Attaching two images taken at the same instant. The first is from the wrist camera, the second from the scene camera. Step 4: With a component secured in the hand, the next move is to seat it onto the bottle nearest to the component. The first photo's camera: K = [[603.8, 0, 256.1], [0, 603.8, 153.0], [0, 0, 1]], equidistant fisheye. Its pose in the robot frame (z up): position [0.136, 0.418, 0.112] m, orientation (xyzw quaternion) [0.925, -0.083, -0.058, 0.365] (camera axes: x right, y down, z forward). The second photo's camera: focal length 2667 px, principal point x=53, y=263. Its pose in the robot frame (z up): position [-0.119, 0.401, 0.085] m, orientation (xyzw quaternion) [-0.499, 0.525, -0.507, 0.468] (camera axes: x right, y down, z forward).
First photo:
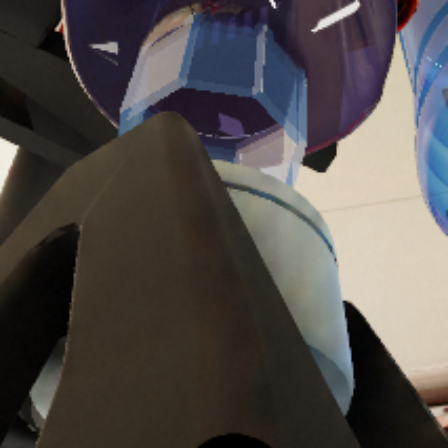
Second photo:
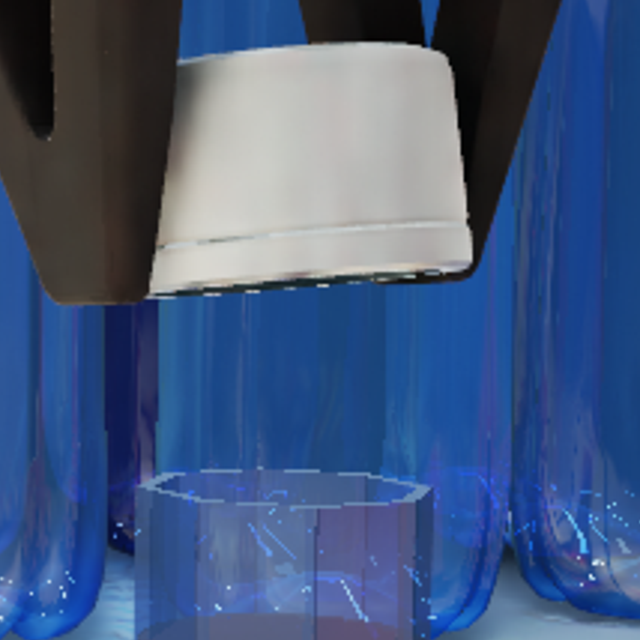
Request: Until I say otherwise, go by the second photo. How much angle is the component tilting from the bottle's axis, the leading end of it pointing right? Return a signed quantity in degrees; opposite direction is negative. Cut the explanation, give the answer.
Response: 6

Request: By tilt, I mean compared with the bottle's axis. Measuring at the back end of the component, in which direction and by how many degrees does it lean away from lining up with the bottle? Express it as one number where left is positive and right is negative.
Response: +6°

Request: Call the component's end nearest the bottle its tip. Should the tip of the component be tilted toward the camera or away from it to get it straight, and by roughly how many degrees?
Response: Away from the camera, 5°

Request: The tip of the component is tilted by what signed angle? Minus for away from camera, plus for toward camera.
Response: +5°

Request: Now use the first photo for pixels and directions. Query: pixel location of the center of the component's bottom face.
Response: x=195, y=266

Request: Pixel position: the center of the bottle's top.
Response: x=208, y=156

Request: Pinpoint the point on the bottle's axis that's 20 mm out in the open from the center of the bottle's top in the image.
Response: x=190, y=278

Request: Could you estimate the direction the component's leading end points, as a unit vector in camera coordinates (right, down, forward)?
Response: [-0.03, -0.60, 0.80]

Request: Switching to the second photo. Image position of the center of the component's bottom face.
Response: x=291, y=283

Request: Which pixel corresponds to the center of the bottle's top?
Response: x=285, y=486

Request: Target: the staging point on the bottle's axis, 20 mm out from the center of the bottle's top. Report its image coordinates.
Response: x=289, y=263

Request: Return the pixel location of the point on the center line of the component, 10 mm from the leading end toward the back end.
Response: x=281, y=172

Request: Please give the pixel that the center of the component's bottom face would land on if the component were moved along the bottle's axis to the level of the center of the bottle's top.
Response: x=287, y=486

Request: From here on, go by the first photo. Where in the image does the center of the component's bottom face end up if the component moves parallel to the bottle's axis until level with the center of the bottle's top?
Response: x=210, y=157

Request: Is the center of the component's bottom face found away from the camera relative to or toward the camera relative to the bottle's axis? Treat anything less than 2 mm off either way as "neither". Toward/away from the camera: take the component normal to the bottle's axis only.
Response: neither
